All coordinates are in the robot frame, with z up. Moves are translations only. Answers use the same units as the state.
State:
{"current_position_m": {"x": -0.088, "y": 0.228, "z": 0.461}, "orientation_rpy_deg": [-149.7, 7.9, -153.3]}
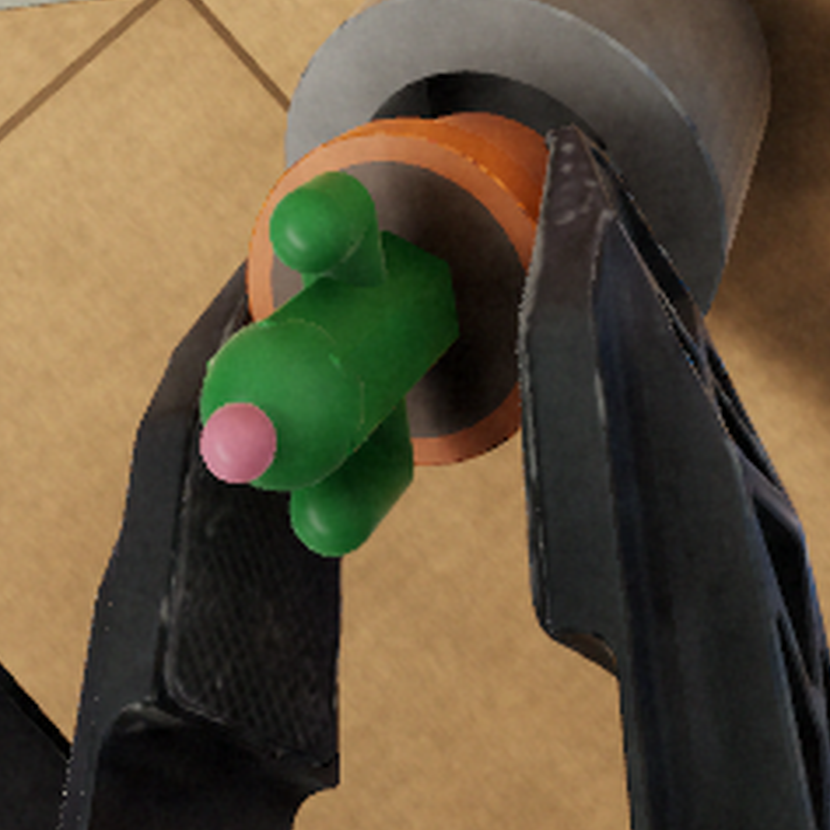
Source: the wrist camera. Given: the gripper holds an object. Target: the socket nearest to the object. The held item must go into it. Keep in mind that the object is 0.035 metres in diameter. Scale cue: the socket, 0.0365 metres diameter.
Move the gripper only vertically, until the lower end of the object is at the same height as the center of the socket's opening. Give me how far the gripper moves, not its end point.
{"x": 0.000, "y": 0.000, "z": -0.004}
